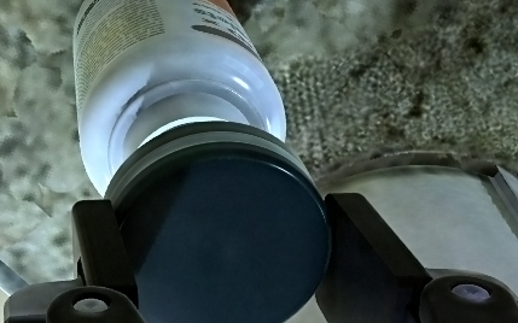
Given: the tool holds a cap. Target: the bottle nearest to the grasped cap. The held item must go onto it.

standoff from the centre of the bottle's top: 34 mm

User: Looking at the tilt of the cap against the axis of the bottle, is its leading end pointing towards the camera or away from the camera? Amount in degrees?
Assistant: 0 deg
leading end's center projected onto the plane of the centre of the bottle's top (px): [184, 143]
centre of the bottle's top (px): [196, 182]
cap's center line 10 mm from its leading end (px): [215, 246]
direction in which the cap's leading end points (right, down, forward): [-0.02, -0.48, 0.88]
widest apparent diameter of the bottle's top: 144 px
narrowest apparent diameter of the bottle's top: 124 px
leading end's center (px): [207, 219]

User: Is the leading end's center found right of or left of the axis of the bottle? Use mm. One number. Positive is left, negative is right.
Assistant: 0

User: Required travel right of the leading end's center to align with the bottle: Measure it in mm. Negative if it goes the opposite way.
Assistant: 0

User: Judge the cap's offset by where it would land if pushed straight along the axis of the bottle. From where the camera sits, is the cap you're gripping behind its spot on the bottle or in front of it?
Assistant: In front
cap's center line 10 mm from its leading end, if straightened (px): [215, 247]
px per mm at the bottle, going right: 4.5
